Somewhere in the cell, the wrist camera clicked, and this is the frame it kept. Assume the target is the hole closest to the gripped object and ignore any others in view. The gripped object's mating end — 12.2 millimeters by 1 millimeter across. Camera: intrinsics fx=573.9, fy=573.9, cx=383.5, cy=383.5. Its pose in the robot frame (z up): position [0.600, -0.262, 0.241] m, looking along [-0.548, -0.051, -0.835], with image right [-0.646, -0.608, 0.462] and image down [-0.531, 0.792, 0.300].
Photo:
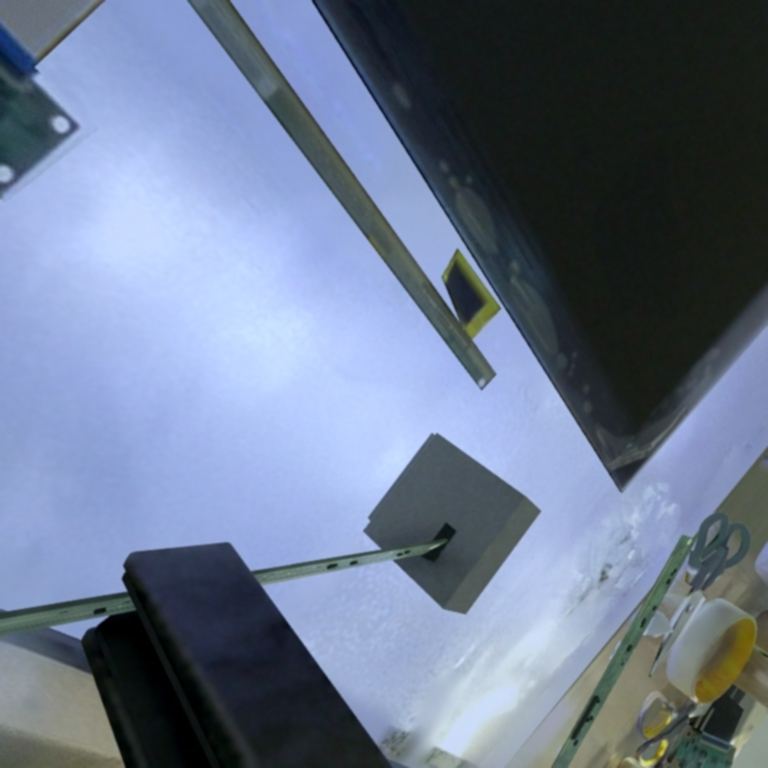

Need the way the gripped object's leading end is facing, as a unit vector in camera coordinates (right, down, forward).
[0.59, 0.13, 0.80]
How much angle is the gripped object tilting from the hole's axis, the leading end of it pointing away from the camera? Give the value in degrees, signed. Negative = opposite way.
-2
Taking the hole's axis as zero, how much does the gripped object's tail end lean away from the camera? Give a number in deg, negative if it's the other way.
2
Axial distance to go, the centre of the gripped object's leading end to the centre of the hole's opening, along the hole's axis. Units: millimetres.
3.8 mm
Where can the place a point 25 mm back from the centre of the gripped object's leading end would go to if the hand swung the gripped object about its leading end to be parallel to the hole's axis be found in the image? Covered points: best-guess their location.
(407, 534)
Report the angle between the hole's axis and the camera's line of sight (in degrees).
24
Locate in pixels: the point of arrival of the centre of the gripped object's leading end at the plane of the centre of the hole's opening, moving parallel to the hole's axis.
(438, 548)
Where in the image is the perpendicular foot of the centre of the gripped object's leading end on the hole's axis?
(434, 542)
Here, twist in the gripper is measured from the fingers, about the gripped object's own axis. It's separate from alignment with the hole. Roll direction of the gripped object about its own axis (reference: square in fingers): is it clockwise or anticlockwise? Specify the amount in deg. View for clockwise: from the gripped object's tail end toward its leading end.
23° clockwise
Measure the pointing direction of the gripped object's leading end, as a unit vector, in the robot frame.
[-0.89, -0.29, -0.36]
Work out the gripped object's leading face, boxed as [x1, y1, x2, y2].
[422, 538, 447, 553]
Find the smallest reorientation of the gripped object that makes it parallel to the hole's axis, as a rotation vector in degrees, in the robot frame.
[6, 2, -16]
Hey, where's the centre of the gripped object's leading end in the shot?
(434, 546)
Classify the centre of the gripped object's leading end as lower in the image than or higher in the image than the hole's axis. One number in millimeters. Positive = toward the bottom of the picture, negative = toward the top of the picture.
1.4
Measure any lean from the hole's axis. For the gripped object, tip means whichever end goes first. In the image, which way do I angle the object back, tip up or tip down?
Tip down
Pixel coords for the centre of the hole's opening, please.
(438, 543)
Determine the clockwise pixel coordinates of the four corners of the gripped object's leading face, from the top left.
(422, 551), (446, 538), (447, 541), (423, 553)
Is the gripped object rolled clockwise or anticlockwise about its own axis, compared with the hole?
Clockwise
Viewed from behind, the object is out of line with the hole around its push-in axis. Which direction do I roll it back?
Counterclockwise
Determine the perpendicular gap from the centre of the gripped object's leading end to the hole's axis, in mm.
1.6
